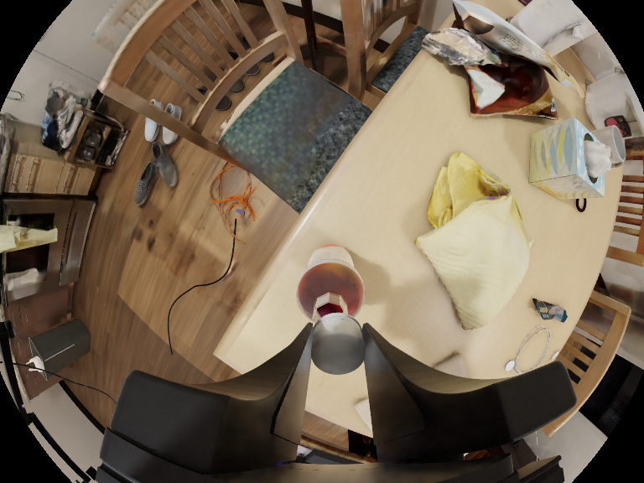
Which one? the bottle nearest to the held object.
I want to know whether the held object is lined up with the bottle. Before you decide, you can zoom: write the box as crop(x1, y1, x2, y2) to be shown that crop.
crop(290, 270, 390, 370)
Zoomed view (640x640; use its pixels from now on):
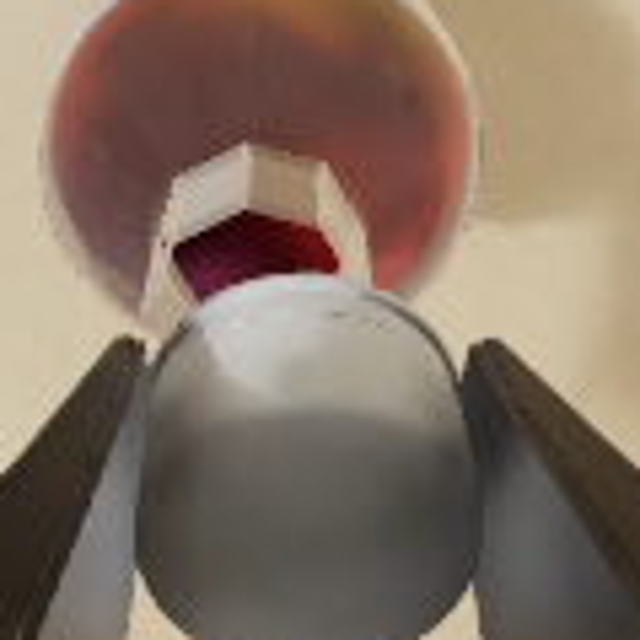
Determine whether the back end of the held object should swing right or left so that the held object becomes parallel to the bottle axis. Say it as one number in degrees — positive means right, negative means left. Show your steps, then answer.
Leading end at (302, 412)
20 mm back along its center line: (306, 528)
If it were straight, that would be at (304, 515)
The difference has a component of 1.5 px right
At about 11.46 px/mm, that's 1.5 / 11.46 = 0.1 mm
Its back end leans asin(0.1 / 20) = 0° that way
=> 0
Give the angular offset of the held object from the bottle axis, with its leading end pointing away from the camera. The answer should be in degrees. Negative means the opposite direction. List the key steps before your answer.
If it were straight, the held object would be seen about 28° from end-on
It's seen about 32° from end-on
Its back end leans 32 - 28 = 4° away from the camera, so its leading end points towards the camera
=> -4
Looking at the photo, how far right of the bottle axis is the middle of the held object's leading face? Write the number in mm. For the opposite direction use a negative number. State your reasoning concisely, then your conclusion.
Leading end at (302, 412), bottle at (255, 303)
Gap along the axis ≈ 21.9 mm
Pushed straight on, it lands at (299, 323)
Its miss has a component of 44.3 px right
Scale that way ≈ 8.93 px/mm
Offset = 44.3 / 8.93 = 5.0 mm
=> 5.0
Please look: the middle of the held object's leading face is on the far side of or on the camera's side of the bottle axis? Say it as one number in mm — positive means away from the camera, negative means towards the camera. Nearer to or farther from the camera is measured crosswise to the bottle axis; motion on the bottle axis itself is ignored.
2.5
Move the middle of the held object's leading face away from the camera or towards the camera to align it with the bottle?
Towards
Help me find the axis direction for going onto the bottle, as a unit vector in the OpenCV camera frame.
[0.05, -0.09, 0.99]
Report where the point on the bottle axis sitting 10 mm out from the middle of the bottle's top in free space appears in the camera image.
(253, 340)
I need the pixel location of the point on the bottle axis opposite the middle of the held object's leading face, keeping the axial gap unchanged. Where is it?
(252, 390)
